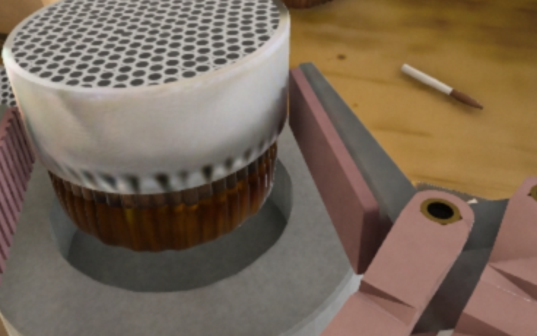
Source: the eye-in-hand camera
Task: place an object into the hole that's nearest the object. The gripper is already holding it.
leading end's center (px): (166, 171)
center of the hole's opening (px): (169, 191)
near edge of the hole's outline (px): (186, 291)
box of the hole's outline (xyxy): [49, 124, 293, 292]
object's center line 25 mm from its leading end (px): (157, 111)
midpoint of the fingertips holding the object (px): (155, 94)
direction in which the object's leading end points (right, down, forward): [0.11, 0.83, 0.54]
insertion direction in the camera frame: [0.12, 0.84, 0.53]
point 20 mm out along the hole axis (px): (162, 144)
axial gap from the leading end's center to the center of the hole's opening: 2 mm
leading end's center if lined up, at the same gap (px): (169, 186)
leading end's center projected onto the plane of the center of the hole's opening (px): (166, 176)
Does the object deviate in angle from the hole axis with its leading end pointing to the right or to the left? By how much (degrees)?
1° left
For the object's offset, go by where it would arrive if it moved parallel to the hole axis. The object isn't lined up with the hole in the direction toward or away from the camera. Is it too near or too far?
Too far
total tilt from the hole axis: 1°
